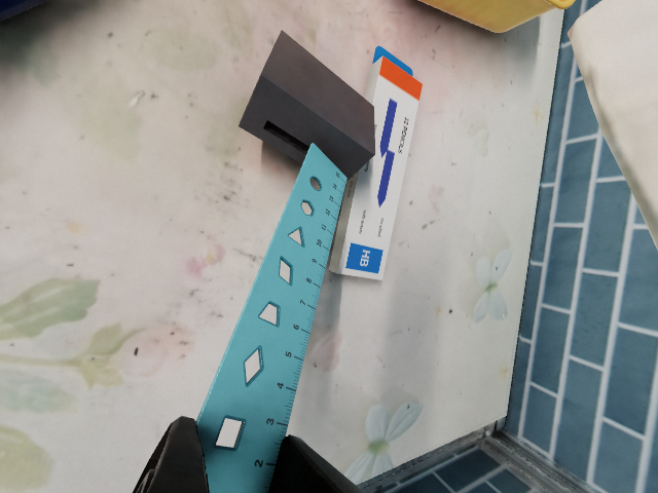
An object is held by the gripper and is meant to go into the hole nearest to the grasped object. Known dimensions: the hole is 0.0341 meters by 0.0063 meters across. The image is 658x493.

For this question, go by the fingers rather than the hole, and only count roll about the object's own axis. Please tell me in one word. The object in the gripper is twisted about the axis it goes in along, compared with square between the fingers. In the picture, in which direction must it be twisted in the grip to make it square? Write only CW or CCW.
CCW
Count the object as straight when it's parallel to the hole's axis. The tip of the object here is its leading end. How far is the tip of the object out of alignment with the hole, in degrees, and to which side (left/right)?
7.1 degrees, right
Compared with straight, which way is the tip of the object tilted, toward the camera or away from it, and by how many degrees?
Away from the camera, 1.6°
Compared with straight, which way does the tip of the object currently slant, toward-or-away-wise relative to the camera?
Away from the camera
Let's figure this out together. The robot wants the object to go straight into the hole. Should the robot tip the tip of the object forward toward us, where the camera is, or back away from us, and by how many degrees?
Forward toward us, 1.6 degrees.
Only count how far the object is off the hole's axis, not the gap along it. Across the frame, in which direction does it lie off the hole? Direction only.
right
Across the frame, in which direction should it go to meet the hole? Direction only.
left
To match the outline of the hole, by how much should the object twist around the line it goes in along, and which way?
Anticlockwise, 10.8°.
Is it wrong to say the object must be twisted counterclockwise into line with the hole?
No
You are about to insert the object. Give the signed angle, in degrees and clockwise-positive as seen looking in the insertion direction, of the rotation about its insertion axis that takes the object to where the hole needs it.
-10.8°
